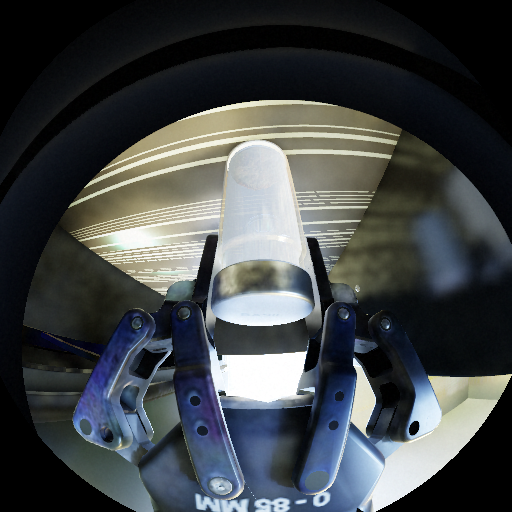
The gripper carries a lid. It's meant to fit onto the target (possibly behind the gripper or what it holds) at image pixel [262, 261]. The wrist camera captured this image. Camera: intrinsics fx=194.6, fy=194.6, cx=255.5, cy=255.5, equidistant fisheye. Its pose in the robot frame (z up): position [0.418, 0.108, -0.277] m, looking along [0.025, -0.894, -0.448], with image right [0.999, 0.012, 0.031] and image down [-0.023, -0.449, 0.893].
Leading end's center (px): (262, 285)
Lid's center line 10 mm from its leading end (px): (262, 306)
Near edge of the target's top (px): (261, 237)
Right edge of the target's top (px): (305, 258)
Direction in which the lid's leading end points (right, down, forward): [-0.01, -0.83, 0.56]
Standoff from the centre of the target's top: 12 mm
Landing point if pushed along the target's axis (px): (261, 261)
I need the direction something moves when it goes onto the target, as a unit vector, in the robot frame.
[0.00, 0.00, -1.00]
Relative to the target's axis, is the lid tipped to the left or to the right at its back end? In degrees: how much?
1 degree left
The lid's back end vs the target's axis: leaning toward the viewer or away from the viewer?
Toward
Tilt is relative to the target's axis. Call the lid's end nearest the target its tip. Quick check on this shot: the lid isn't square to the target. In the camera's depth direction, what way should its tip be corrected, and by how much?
Toward the camera, 8°
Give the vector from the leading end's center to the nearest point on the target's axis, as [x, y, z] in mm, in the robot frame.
[0.5, 0.0, 0.0]
